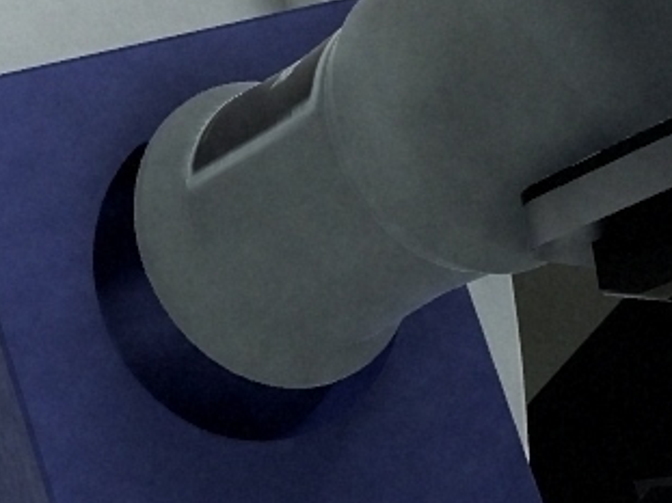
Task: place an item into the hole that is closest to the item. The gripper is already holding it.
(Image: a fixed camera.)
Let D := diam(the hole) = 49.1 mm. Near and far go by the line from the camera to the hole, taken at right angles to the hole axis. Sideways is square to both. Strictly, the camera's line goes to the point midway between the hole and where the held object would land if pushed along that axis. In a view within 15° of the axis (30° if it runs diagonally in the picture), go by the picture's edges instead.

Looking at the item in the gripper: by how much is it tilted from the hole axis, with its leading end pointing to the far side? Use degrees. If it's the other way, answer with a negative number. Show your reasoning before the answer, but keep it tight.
Leading end at (270, 235)
50 mm back along its center line: (494, 103)
If it were straight, that would be at (457, 144)
The difference has a component of 55.3 px to the far side
At about 7.1 px/mm, that's 55.3 / 7.1 = 7.8 mm
Its rear end leans asin(7.8 / 50) = 9° that way, so its leading end points to the near side
=> -9

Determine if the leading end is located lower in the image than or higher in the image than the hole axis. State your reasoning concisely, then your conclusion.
Leading end at (270, 235), hole at (253, 269)
Gap along the axis ≈ 9.6 mm
Pushed straight in, it lands at (242, 249)
Its miss has a component of 23.2 px toward the top of the picture
Scale that way ≈ 6.93 px/mm
Offset = 23.2 / 6.93 = 3.3 mm
=> higher

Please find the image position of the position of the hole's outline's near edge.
(110, 338)

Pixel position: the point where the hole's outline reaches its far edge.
(384, 207)

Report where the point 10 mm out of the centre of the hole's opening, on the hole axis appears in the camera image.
(283, 256)

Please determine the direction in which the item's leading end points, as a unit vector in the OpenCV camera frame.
[-0.50, 0.34, 0.80]
